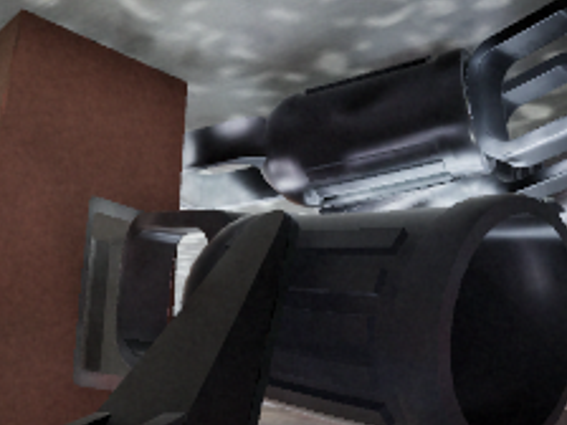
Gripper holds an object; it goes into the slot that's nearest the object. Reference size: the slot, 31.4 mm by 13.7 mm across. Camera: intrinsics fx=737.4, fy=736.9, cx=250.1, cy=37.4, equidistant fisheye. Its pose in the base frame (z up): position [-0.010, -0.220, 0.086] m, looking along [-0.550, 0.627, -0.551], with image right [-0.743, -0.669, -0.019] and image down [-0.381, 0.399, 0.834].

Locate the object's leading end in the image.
[140, 288]
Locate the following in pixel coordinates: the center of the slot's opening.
[117, 295]
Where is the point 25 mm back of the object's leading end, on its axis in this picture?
[214, 301]
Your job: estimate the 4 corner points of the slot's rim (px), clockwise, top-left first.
[94, 210], [151, 227], [141, 379], [79, 369]
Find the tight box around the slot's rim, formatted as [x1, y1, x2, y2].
[79, 210, 151, 379]
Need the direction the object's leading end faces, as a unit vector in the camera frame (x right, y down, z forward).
[-0.59, 0.20, 0.78]
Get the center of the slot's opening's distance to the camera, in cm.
14.5 cm
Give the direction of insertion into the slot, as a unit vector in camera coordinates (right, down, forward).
[-0.67, 0.40, 0.63]
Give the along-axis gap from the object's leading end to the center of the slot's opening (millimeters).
7.6 mm
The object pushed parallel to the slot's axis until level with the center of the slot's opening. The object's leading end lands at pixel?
[118, 294]
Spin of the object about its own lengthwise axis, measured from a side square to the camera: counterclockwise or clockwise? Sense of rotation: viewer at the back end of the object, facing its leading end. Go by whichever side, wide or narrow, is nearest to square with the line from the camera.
Counterclockwise
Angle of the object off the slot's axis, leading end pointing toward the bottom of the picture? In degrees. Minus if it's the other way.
-11.7
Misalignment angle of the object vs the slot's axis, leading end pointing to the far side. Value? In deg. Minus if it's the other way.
9.9
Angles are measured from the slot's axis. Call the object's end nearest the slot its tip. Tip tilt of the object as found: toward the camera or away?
As found, the tip is tilted 9.9° away from the camera.
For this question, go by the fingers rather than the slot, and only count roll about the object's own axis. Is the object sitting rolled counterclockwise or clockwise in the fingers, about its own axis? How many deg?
Counterclockwise, 26.7 degrees
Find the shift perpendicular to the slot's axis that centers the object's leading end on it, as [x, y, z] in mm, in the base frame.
[0.3, 0.0, 0.3]
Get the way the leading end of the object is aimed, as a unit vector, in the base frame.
[-0.07, 0.96, -0.25]
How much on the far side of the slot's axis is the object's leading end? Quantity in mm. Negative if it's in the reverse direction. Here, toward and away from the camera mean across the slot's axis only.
0.4
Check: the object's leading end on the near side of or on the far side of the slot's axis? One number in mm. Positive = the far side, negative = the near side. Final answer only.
0.4
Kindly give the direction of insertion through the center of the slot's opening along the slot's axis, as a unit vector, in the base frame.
[0.00, 1.00, 0.00]
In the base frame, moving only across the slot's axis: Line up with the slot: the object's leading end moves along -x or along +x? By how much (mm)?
+x, 0.3 mm
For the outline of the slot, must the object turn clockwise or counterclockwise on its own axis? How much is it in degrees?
Clockwise, 7.0 degrees
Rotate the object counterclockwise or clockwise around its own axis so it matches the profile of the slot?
Clockwise
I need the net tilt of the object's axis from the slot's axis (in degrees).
15.3 degrees
